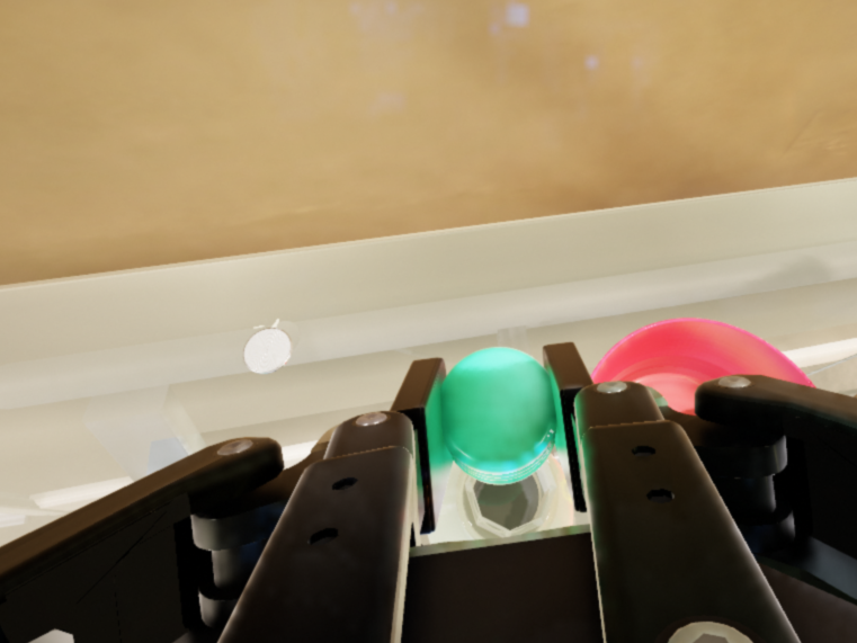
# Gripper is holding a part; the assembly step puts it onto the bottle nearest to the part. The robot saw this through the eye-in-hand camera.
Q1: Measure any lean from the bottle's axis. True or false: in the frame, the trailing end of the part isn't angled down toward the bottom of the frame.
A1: True
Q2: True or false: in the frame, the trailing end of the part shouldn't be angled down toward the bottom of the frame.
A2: False
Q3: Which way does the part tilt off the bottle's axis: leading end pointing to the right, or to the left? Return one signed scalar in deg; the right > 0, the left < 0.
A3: 5
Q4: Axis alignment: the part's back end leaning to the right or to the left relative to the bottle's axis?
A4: left
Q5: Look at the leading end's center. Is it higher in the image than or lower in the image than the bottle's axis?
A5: higher
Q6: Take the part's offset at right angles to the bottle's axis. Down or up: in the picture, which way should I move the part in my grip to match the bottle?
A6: down
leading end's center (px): x=500, y=424
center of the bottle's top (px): x=511, y=485
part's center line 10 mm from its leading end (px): x=498, y=412
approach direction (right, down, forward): [-0.06, 0.51, 0.86]
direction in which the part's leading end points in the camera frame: [0.03, 0.56, 0.83]
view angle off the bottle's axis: 7°
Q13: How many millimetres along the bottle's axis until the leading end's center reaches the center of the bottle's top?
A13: Hard to tell from nearly end-on: roughly 0 to 5 mm. A side view would help.
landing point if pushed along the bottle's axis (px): x=500, y=427
